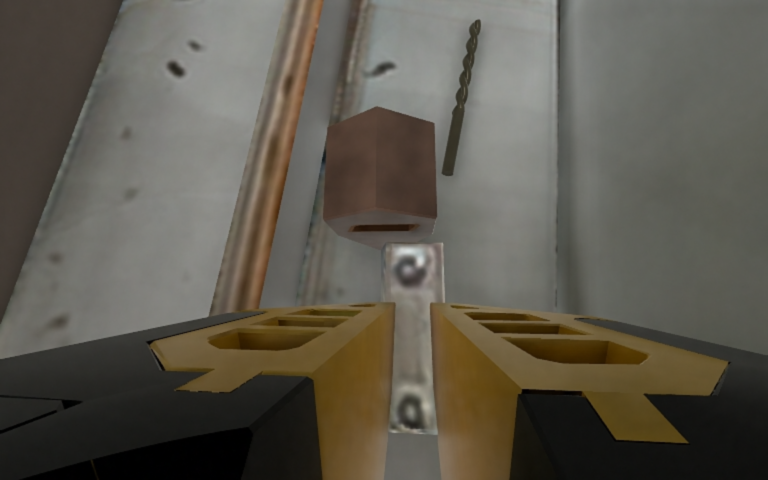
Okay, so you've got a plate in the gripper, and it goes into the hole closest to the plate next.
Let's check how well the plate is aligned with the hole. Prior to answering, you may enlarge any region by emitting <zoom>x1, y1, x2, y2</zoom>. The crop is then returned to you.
<zoom>230, 140, 570, 480</zoom>
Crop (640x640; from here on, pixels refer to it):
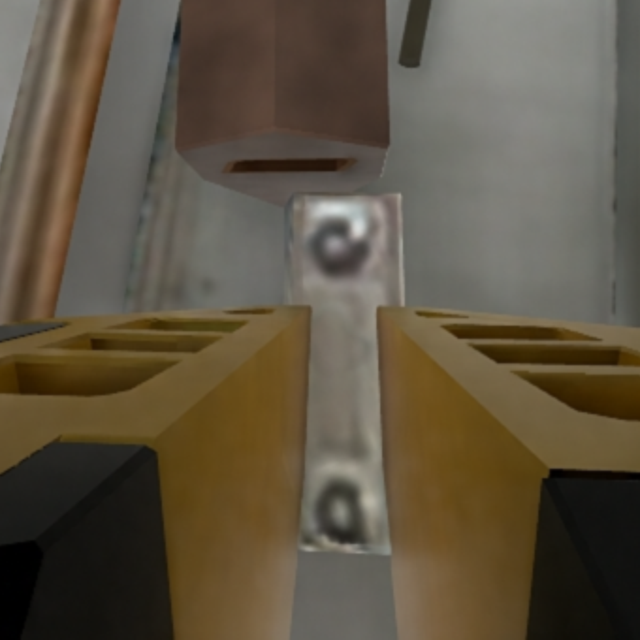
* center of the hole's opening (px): (286, 165)
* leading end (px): (341, 193)
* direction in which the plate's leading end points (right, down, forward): [0.01, -0.97, 0.24]
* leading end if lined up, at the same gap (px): (286, 198)
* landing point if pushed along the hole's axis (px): (340, 159)
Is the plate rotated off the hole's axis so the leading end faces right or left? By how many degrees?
0 degrees
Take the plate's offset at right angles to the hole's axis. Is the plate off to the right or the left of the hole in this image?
The right
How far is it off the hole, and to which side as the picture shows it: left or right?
8.0 mm to the right
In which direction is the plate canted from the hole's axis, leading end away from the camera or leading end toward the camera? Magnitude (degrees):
away, 1 degree
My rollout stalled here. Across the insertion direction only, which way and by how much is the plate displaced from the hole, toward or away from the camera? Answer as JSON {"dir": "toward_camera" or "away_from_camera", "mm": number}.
{"dir": "toward_camera", "mm": 3.5}
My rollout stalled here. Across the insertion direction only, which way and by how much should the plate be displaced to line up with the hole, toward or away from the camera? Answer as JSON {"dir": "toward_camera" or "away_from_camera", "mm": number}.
{"dir": "away_from_camera", "mm": 3.5}
